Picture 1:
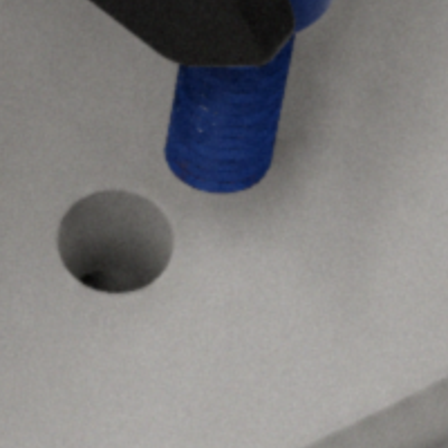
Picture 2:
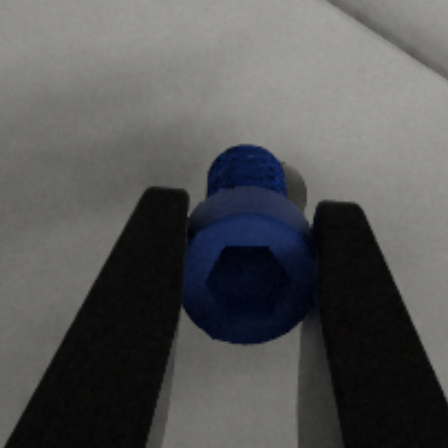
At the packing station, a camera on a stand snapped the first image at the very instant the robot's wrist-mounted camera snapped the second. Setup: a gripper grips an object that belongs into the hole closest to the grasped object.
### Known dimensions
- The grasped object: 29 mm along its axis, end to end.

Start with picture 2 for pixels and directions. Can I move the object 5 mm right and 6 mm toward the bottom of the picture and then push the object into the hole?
No. Swing the object's back end 15° right, pivoting on its leading end. Then make that move, and push it straight in.
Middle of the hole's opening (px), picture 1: [115, 240]
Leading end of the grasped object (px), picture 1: [217, 158]
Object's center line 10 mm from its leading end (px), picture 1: [233, 71]
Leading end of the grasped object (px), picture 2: [245, 179]
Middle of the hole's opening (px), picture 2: [268, 200]
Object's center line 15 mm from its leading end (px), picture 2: [246, 229]
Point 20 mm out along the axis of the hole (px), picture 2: [323, 255]
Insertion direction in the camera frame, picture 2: [-0.33, -0.26, 0.91]
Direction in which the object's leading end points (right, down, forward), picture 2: [-0.07, -0.30, 0.95]
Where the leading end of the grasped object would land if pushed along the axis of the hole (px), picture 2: [222, 155]
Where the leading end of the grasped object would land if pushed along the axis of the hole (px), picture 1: [212, 216]

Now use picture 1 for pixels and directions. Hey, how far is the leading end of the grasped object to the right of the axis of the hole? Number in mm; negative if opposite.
7

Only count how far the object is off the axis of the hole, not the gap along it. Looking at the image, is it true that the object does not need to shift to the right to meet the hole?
Yes
